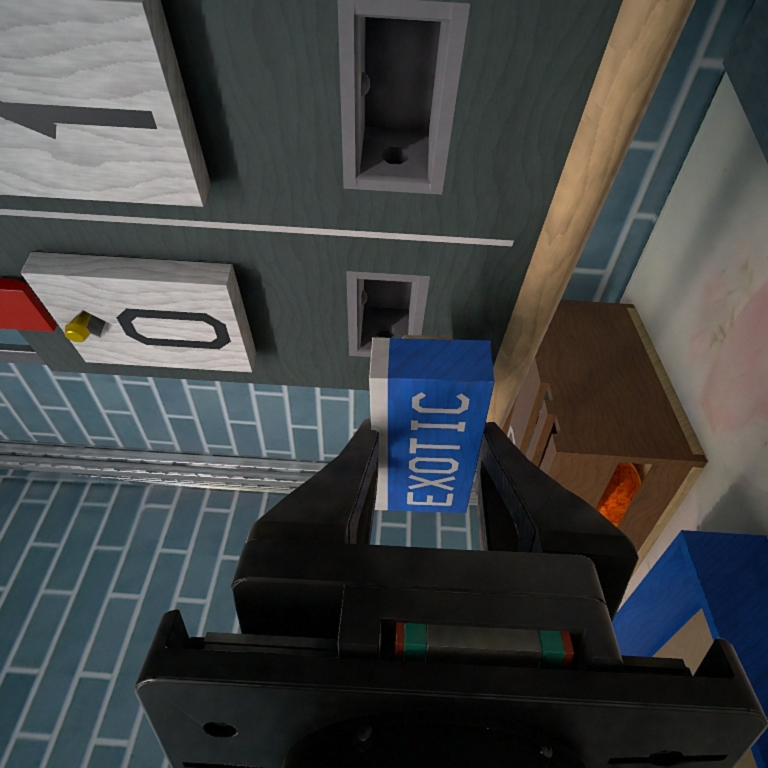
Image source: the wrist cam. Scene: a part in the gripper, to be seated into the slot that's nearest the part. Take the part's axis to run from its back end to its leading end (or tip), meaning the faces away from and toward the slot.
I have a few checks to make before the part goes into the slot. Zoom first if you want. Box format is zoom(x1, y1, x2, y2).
zoom(320, 250, 610, 540)
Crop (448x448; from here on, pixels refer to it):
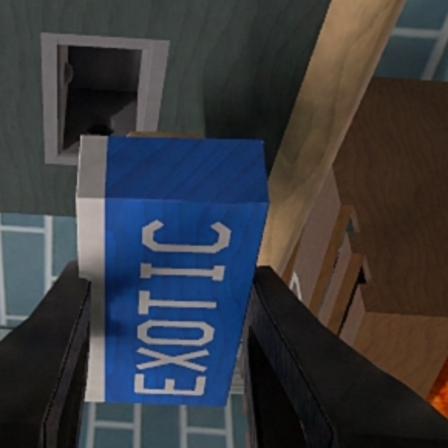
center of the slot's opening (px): [101, 107]
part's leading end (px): [161, 188]
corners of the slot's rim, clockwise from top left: [58, 45], [150, 51], [137, 160], [59, 155]
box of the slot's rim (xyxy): [58, 45, 150, 160]
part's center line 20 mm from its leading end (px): [162, 256]
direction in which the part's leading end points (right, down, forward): [0.04, -0.76, 0.65]
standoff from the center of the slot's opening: 19 mm
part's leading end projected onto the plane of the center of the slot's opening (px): [162, 122]
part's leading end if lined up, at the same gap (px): [97, 174]
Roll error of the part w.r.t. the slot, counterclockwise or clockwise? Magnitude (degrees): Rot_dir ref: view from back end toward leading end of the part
3° counterclockwise
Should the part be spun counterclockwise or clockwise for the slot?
Clockwise
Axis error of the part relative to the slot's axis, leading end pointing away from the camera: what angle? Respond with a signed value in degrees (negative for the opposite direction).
+9
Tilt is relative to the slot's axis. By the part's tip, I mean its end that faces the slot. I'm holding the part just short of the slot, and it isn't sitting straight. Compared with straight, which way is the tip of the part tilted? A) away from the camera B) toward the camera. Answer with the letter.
A
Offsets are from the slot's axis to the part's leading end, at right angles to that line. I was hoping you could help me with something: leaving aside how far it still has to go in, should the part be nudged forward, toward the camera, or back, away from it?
forward
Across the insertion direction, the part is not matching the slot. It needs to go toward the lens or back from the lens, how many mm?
Toward the lens, 5 mm.
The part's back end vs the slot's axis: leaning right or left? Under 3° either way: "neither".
neither
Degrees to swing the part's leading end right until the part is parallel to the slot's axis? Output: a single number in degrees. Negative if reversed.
0
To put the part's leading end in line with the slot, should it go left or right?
left
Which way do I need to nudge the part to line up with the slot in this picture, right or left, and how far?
Left, 15 mm
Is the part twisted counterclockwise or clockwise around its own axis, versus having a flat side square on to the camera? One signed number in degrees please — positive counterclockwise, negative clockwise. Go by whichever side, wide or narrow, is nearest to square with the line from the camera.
-3
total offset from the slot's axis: 16 mm
